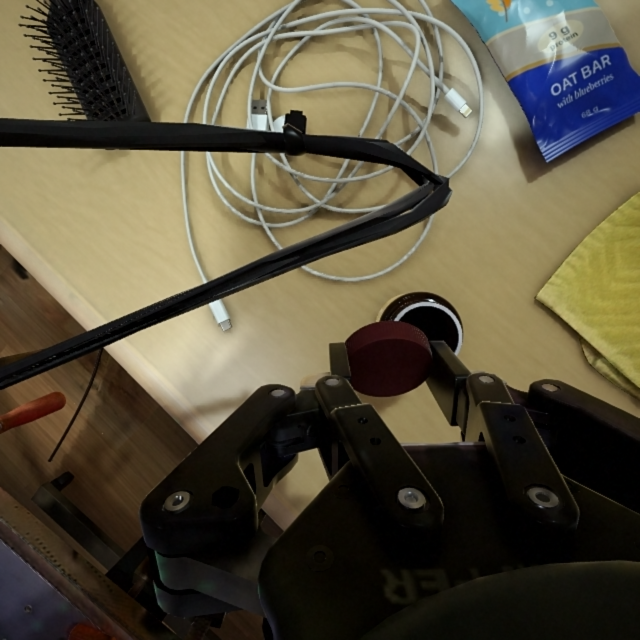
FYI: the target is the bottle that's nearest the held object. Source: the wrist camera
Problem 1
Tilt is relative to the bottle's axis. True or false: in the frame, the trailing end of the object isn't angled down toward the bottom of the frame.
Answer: False
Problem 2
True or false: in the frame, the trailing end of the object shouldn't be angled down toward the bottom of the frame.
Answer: True
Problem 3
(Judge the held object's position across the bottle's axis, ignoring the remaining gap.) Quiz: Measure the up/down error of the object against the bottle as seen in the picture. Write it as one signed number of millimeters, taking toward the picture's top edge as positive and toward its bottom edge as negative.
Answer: -6.3 mm
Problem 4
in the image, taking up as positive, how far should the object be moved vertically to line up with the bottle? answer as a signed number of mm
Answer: +6.3 mm
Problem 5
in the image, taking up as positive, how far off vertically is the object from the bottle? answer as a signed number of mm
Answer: -6.3 mm
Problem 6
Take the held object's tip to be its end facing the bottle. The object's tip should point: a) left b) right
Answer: b
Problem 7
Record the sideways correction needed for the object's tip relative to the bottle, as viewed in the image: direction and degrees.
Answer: Right, 7°
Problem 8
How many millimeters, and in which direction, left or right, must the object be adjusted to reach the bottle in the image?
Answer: 20.7 mm, right
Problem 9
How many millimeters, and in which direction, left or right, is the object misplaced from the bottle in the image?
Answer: 20.7 mm, left
